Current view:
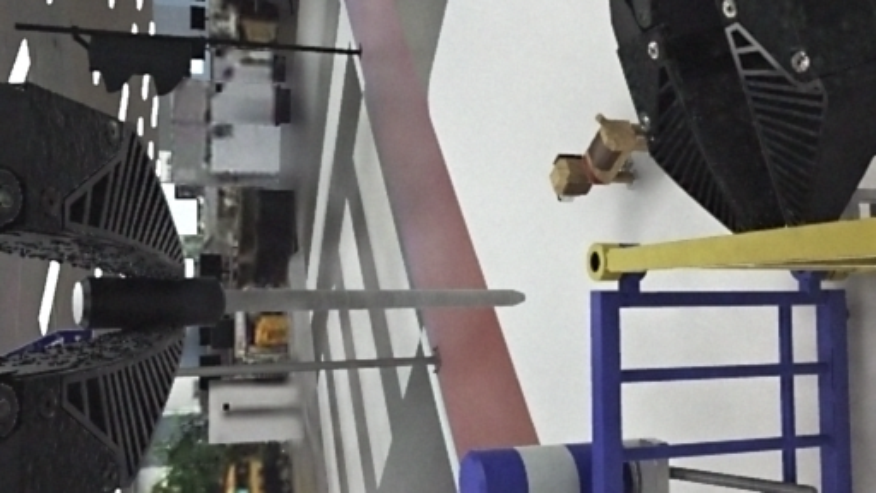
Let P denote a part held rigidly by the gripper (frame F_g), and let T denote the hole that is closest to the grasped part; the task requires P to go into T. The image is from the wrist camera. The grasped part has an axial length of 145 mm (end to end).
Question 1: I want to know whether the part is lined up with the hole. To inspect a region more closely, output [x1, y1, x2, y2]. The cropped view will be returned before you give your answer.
[430, 190, 640, 400]
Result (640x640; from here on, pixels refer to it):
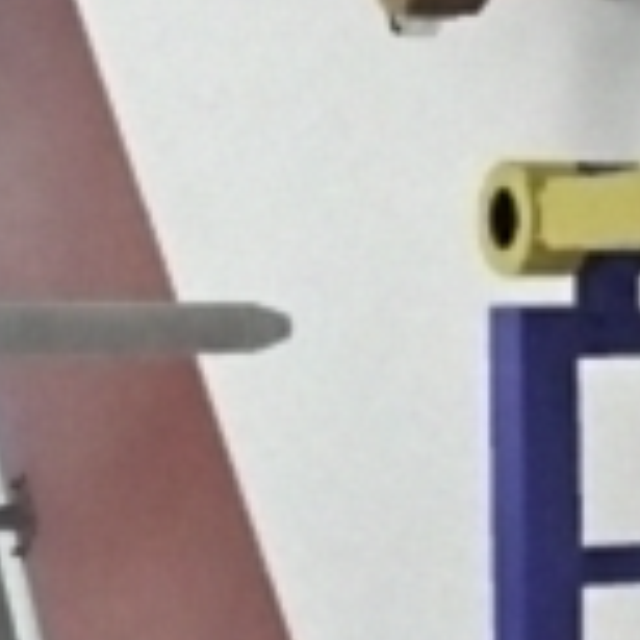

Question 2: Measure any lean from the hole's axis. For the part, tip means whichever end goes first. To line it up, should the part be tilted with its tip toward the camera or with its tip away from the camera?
Tilt it 20° with its tip toward the camera.

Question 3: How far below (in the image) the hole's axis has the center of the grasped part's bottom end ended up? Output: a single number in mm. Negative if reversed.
13

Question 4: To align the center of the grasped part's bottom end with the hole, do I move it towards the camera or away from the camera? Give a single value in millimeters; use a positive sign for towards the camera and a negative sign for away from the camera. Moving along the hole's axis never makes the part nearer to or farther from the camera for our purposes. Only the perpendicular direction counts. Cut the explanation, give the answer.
2

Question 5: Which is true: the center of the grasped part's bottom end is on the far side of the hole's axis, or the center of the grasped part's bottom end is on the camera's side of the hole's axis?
far side

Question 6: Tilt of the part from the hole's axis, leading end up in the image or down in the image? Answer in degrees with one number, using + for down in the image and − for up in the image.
0

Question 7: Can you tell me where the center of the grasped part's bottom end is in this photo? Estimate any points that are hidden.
(282, 327)

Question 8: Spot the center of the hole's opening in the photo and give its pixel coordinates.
(503, 218)

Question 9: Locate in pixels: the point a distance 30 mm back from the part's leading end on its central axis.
(78, 329)

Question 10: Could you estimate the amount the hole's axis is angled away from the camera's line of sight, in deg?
62°

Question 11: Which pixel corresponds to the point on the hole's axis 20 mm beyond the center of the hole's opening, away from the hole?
(347, 217)

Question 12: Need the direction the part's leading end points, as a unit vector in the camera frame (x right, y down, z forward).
[0.80, 0.03, 0.60]

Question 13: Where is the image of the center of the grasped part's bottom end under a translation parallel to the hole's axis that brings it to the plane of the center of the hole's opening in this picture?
(494, 325)
